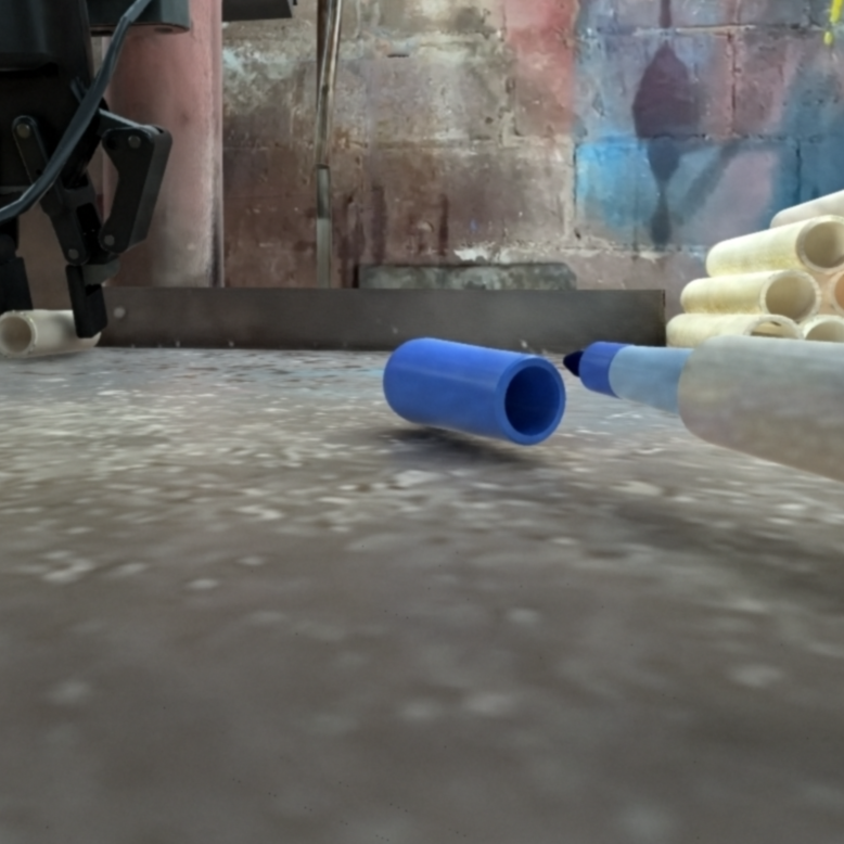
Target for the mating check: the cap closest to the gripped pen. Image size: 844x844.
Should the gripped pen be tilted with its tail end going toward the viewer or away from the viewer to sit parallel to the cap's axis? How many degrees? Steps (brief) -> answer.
If it were straight, the gripped pen would be seen about 43° from end-on
It's seen about 42° from end-on
Its tail end leans 43 - 42 = 1° toward the viewer, so its leading end points away from the viewer
Answer: 1° away

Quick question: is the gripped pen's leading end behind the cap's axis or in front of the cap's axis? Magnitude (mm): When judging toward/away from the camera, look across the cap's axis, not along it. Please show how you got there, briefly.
Leading end at [566, 361], cap at [532, 400]
Gap along the axis ≈ 3.5 mm
Pushed straight in, it lands at [551, 359]
Its miss has a component of 12.8 px away from the viewer
Scale that way ≈ 4.77 px/mm
Offset = 12.8 / 4.77 = 2.7 mm
Answer: 2.7 mm behind

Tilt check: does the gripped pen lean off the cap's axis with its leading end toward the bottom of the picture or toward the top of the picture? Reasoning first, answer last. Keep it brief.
Leading end at [566, 361]
30 mm back along its center line: [735, 392]
If it were straight, that would be at [740, 378]
The difference has a component of 14.6 px toward the bottom of the picture
At about 8.25 px/mm, that's 14.6 / 8.25 = 1.8 mm
Its tail end leans asin(1.8 / 30) = 3° that way, so its leading end points toward the top of the picture
Answer: Up

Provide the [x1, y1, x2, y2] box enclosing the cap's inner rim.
[504, 366, 559, 435]

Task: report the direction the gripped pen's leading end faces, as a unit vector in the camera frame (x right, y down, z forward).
[-0.42, -0.10, 0.90]

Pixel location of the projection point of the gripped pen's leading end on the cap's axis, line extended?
[547, 403]
